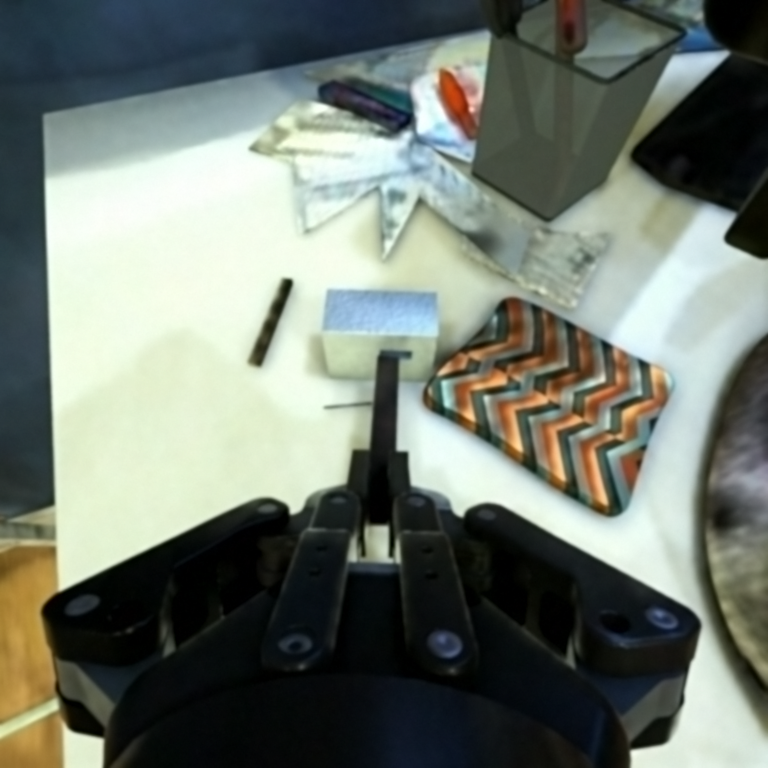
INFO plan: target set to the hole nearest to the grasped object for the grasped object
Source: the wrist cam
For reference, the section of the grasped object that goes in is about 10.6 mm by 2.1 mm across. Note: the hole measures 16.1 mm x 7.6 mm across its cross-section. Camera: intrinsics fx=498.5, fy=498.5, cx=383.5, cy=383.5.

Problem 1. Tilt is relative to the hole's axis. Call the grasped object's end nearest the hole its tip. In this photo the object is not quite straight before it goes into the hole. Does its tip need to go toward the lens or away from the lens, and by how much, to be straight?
Toward the lens, 11°
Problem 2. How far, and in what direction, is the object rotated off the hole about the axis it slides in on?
11 degrees clockwise
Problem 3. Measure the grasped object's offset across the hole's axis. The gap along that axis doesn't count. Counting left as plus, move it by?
-4 mm
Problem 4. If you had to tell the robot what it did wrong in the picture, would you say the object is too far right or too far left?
I'd say it's too far left.
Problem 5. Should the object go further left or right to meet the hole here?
right
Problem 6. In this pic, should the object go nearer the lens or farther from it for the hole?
Farther
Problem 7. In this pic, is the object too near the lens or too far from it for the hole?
Too near
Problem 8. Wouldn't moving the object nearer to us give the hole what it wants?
No
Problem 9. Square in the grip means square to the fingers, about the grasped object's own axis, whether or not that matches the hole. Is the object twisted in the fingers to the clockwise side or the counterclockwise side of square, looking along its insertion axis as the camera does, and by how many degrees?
the clockwise side, 11 degrees
